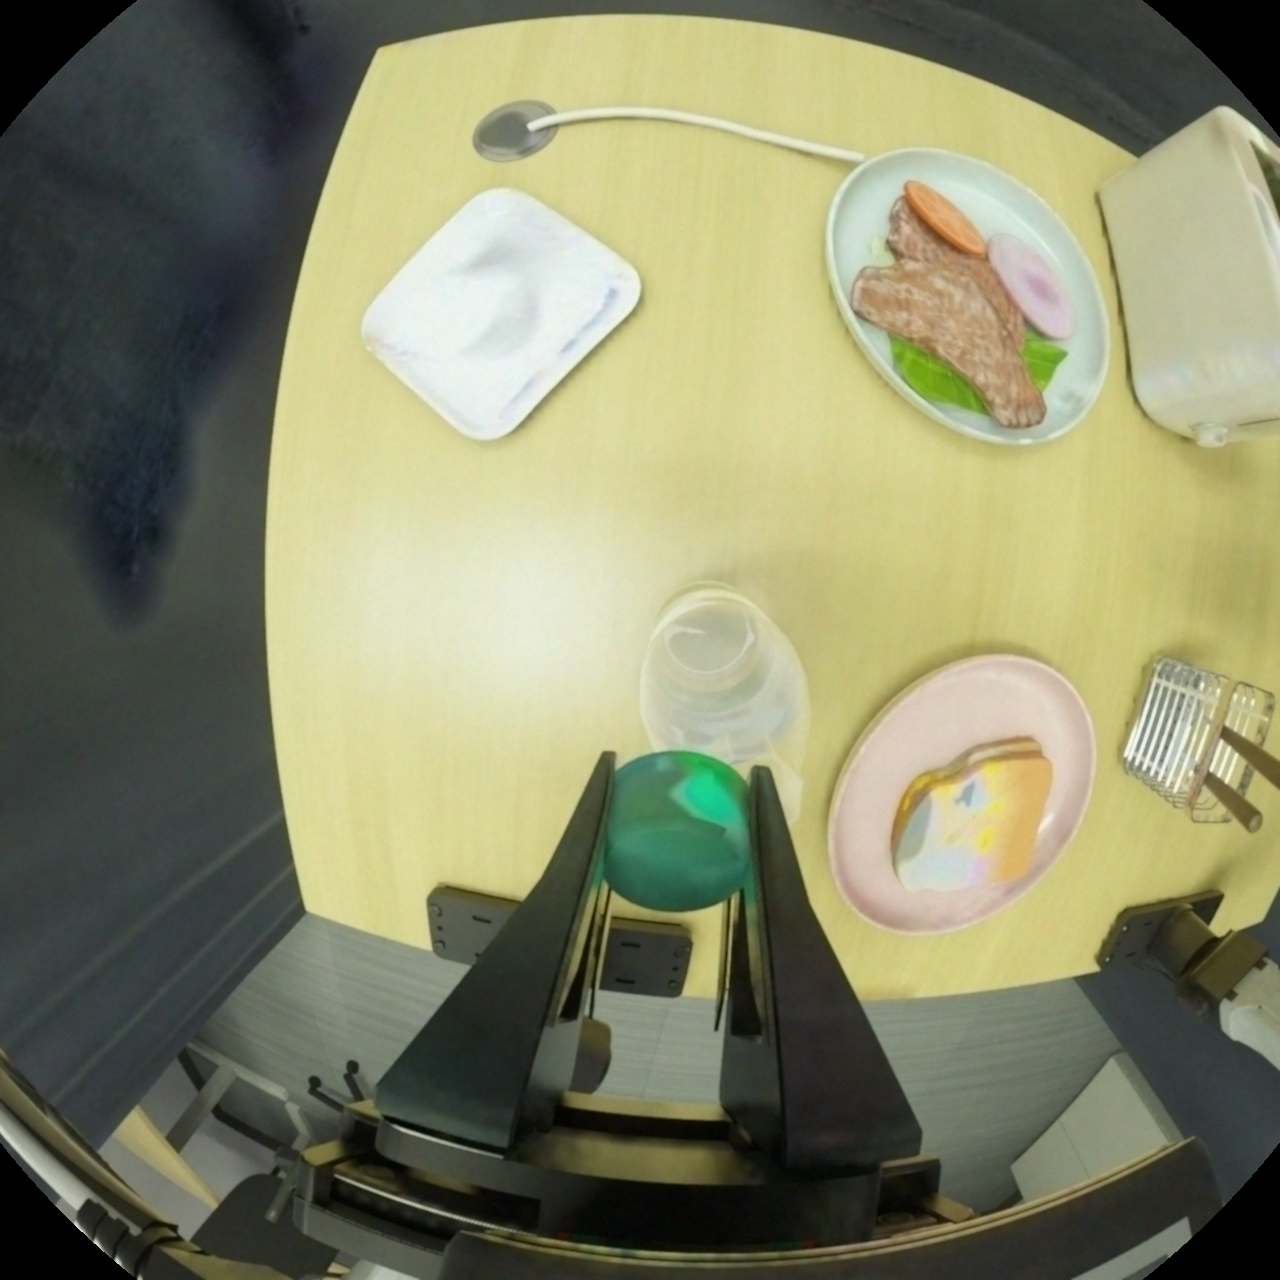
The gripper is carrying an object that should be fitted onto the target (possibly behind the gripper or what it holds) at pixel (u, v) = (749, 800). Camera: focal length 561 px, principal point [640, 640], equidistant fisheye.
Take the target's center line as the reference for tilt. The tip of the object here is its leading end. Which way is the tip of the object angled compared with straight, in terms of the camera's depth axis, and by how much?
Toward the camera, 18°
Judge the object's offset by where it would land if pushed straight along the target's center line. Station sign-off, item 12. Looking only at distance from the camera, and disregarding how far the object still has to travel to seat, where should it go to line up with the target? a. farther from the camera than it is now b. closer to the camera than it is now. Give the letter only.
a
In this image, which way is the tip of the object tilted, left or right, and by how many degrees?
Right, 4 degrees
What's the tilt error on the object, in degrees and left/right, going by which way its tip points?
4° right
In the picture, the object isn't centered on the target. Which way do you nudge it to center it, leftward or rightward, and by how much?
Rightward, 15.9 mm
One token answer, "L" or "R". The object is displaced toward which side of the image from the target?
L
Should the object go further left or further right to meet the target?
right
